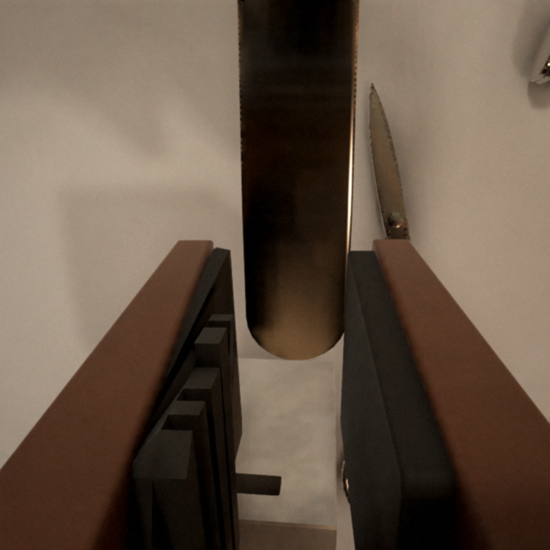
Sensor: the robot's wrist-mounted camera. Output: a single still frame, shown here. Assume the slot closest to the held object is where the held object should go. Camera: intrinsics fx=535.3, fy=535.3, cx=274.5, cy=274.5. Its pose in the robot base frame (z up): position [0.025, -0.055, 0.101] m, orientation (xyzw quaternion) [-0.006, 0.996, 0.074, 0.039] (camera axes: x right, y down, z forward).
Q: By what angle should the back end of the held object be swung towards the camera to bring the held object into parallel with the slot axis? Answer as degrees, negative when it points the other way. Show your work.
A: Leading end at (296, 355)
30 mm back along its center line: (297, 117)
If it were straight, that would be at (296, 117)
The difference has a component of 0.5 px nearer to the camera
At about 1.6 px/mm, that's 0.5 / 1.6 = 0.3 mm
Its back end leans asin(0.3 / 30) = 1° that way, so its leading end points further from the camera
Final answer: -1
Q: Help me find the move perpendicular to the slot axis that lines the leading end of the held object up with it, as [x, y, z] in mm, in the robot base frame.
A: [9.0, 1.0, 3.6]
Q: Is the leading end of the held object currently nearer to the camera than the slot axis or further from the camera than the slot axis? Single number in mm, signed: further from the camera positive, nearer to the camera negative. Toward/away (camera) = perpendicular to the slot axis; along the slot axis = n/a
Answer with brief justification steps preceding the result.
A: Leading end at (296, 355), slot at (230, 482)
Gap along the axis ≈ 18.7 mm
Pushed straight in, it lands at (296, 465)
Its miss has a component of 14.1 px further from the camera
Scale that way ≈ 5.32 px/mm
Offset = 14.1 / 5.32 = 2.7 mm
Final answer: 2.7
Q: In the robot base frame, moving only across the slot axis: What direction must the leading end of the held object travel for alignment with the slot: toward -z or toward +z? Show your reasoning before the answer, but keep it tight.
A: Move to the right ≈ -9.4 mm, along [-0.99, -0.03, -0.12]
Move further from the camera ≈ -2.7 mm, along [0.12, -0.28, -0.95]
z: -9.4 × -0.12 + -2.7 × -0.95 = 3.7 mm
Final answer: +z
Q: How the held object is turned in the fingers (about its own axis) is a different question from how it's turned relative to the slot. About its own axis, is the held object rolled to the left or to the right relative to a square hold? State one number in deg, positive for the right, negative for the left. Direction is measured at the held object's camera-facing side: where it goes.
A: -1
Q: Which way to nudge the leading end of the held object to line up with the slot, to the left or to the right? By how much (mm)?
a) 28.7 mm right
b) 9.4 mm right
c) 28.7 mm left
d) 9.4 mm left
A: d
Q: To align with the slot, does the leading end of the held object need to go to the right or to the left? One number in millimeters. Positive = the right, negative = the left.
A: -9.4
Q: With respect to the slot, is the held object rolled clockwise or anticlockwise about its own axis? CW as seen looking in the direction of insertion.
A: anticlockwise
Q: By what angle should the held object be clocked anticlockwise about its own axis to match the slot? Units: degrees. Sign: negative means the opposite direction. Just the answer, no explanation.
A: -2
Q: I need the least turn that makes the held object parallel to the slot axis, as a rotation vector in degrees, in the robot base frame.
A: [1, 0, 0]
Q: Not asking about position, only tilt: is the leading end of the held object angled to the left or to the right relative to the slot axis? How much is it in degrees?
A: 0°
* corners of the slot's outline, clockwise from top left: (184, 469), (282, 475), (279, 496), (177, 489)
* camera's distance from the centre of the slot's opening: 8.0 cm
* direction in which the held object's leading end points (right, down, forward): [0.01, 0.90, 0.43]
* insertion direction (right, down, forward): [0.02, 0.91, 0.42]
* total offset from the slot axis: 9.7 mm
